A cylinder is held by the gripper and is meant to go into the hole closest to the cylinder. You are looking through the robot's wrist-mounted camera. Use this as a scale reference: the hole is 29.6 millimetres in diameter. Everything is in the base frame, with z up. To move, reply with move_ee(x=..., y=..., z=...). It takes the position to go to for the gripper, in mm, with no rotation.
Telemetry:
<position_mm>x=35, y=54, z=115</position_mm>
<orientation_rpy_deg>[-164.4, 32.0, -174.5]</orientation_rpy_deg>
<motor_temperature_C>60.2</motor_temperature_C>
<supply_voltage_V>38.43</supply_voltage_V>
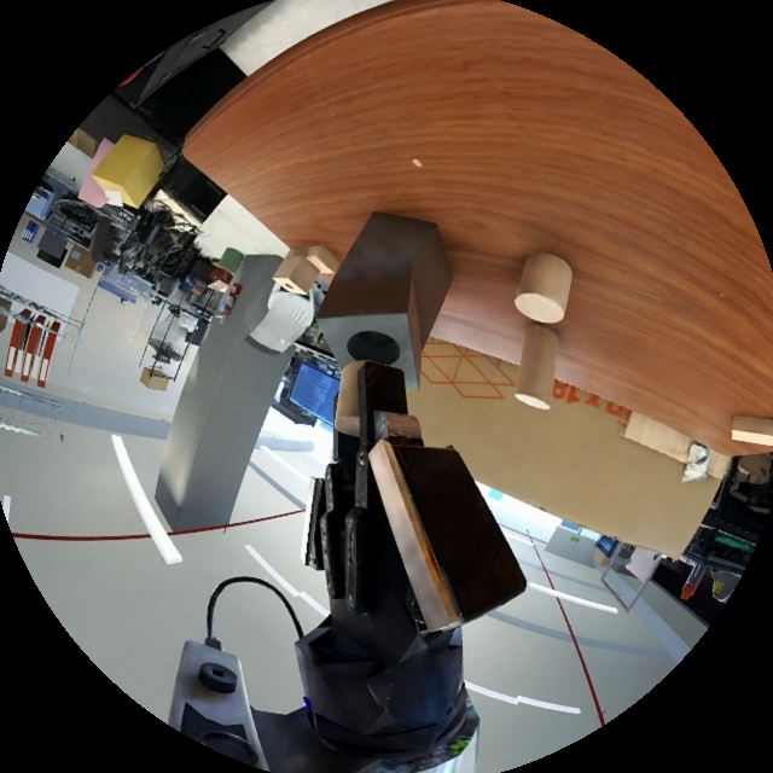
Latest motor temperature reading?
60.2 C

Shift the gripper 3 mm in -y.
move_ee(x=35, y=51, z=115)
